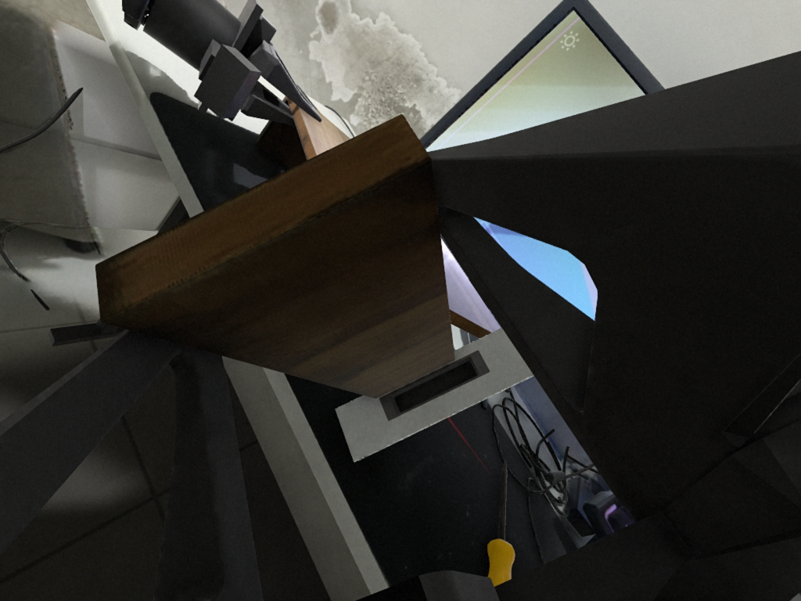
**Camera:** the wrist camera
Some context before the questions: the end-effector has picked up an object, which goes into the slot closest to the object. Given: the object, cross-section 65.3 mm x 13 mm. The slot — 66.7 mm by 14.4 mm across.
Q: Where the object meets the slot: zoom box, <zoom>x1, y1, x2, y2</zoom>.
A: <zoom>250, 150, 580, 480</zoom>
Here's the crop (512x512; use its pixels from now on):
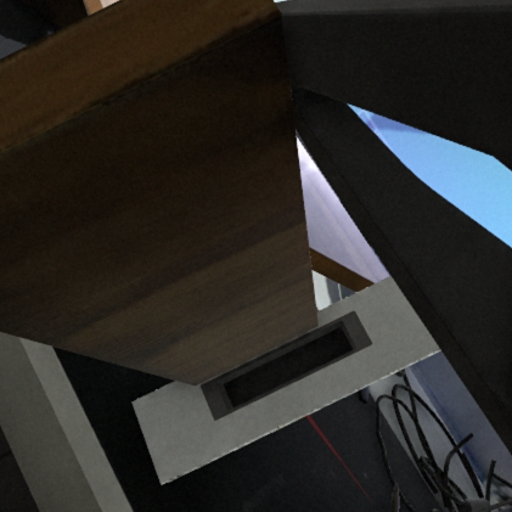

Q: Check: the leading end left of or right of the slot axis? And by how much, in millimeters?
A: Left, 15.9 mm

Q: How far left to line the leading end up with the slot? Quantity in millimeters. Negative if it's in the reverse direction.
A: -15.9

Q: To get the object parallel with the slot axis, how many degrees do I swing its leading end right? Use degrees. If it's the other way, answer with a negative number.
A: 0

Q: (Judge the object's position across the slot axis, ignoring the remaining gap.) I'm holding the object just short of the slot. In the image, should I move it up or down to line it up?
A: down

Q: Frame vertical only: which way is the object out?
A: Toward the top

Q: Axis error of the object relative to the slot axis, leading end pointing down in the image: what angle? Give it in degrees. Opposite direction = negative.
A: 1

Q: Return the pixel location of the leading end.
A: (251, 343)

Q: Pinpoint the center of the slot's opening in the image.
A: (285, 365)

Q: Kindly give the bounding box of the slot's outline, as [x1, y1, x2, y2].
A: [215, 320, 356, 410]

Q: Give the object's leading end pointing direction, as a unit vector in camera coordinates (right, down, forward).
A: [0.17, 0.33, 0.93]

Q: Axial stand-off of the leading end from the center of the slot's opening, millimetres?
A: Unclear from nearly end-on: roughly 0 to 10 mm. A side view would help.

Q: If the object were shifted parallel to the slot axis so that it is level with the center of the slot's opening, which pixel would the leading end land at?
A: (251, 344)

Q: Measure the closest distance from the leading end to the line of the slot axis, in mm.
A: 18.8 mm
